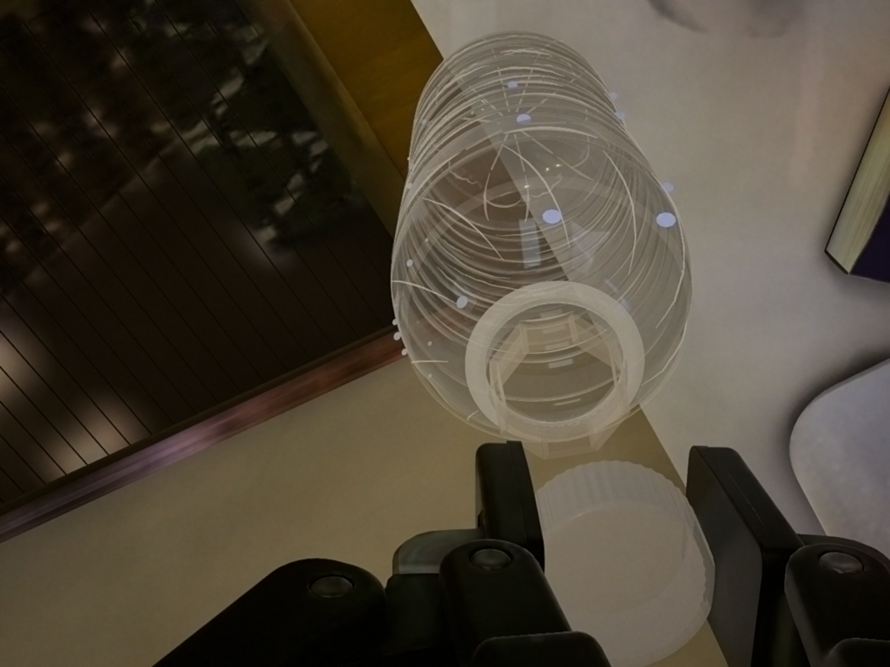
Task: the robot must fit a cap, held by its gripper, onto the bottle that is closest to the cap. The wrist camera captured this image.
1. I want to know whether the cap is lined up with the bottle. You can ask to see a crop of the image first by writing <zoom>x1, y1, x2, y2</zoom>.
<zoom>380, 217, 830, 667</zoom>
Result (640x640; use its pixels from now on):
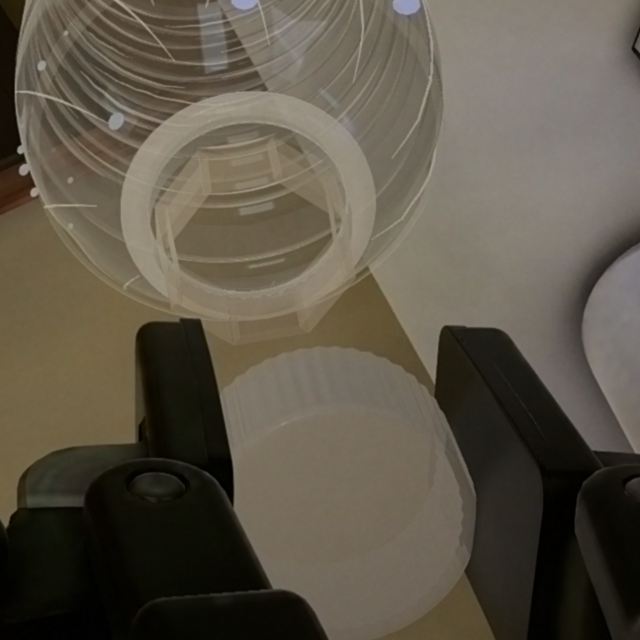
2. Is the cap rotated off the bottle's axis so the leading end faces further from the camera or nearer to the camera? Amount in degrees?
further, 7°
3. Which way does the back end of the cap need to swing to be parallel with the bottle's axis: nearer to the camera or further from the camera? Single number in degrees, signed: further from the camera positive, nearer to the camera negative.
+7
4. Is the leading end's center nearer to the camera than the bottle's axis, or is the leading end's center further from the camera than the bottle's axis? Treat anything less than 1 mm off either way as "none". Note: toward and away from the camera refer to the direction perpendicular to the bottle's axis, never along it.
further
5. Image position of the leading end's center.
(321, 464)
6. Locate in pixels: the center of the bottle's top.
(256, 260)
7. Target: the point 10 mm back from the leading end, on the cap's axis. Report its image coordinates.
(335, 512)
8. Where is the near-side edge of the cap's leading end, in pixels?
(298, 347)
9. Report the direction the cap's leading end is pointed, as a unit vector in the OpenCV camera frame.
[0.00, -0.31, 0.95]
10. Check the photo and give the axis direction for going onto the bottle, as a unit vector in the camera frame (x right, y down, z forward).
[0.01, -0.43, 0.90]
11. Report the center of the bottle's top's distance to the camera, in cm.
17.6 cm
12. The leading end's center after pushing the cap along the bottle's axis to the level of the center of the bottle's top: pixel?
(301, 370)
